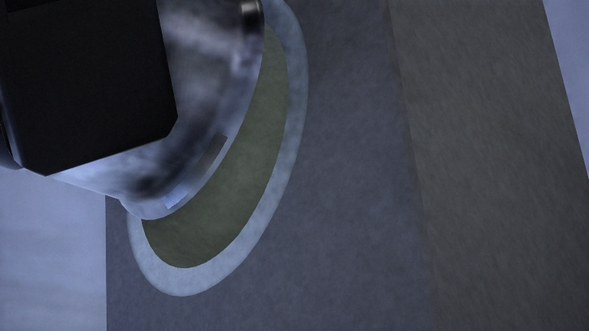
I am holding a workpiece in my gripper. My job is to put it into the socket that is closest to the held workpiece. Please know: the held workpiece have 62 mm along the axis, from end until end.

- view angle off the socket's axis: 60.1°
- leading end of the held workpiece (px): (185, 95)
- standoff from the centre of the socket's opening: 5.4 mm
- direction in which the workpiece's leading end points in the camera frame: [0.79, 0.27, 0.56]
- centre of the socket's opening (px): (206, 139)
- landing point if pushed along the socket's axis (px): (213, 103)
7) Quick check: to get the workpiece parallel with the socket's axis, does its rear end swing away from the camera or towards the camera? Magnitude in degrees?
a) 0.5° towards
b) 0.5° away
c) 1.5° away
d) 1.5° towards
d
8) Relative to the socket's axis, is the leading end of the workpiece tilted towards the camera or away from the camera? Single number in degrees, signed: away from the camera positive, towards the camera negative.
-1.5
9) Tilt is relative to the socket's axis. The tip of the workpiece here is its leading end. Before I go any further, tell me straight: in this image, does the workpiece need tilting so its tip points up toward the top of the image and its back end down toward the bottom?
Yes
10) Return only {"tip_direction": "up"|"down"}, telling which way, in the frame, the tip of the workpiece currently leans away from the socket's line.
{"tip_direction": "down"}
